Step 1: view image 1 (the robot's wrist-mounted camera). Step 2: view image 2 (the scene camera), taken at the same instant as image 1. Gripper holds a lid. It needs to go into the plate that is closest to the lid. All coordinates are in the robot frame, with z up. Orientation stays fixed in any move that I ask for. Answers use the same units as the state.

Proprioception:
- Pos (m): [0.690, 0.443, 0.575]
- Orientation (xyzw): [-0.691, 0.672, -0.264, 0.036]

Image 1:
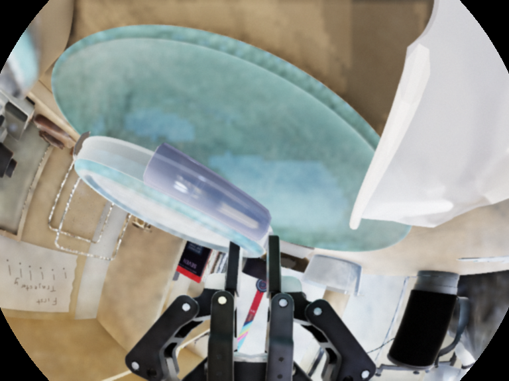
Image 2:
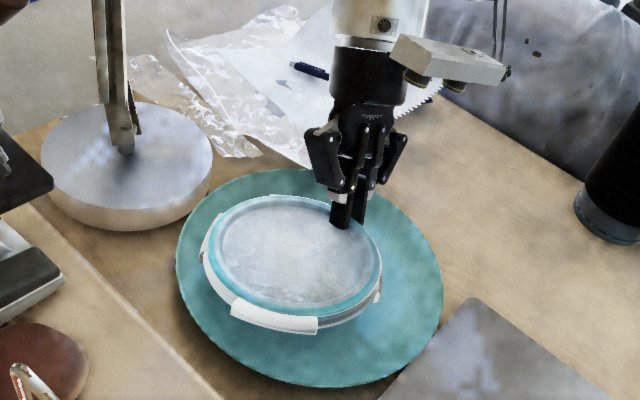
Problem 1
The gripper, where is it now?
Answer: [0.690, 0.443, 0.575]
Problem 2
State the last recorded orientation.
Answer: [-0.691, 0.672, -0.264, 0.036]
